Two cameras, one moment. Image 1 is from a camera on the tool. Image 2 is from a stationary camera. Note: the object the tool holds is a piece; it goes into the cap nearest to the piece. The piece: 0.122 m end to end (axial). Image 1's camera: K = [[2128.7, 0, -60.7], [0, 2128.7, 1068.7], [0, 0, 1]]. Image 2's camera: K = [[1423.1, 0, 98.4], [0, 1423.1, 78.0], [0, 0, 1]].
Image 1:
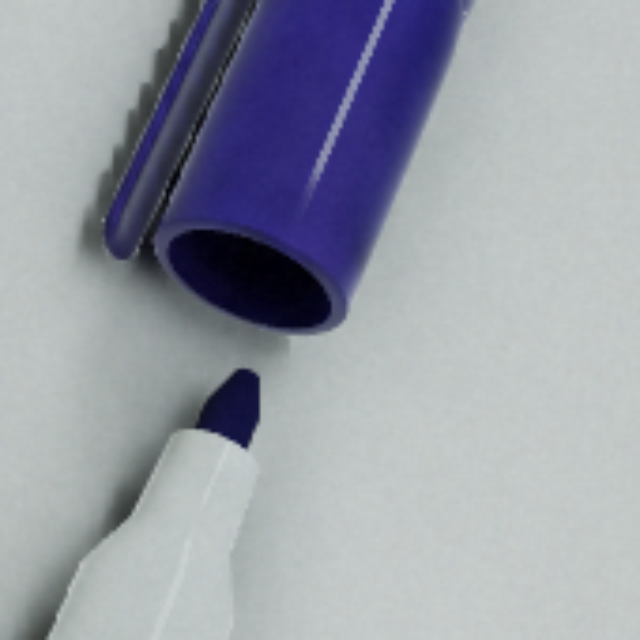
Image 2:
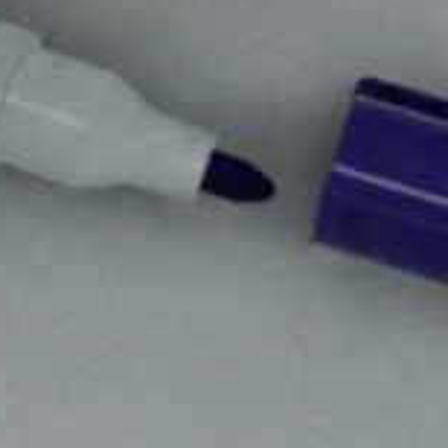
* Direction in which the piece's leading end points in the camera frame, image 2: [0.94, 0.32, -0.12]
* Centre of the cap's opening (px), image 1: (249, 280)
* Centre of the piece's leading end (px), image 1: (249, 370)
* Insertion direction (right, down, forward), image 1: [0.39, -0.92, 0.04]
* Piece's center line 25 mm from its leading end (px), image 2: (45, 113)
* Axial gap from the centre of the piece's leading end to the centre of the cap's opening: 4.7 mm
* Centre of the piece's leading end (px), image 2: (275, 193)
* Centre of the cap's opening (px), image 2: (332, 169)

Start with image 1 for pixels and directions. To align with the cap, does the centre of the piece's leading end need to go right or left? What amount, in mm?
Left, 2.7 mm

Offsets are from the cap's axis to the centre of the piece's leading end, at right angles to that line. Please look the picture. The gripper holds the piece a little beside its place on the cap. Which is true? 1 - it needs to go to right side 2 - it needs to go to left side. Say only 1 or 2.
2
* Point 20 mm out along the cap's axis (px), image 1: (145, 522)
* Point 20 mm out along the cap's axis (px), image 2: (142, 109)
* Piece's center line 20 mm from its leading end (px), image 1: (153, 601)
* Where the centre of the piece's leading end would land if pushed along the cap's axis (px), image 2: (320, 208)

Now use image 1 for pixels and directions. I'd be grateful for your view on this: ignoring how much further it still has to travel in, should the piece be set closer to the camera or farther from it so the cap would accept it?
closer

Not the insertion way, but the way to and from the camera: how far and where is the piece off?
3.7 mm too far from the camera
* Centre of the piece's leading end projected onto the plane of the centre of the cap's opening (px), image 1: (273, 314)

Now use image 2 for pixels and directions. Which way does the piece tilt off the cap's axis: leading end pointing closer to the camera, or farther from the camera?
Farther

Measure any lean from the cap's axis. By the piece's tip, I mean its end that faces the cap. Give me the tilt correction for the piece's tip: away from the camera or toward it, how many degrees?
Toward the camera, 5°
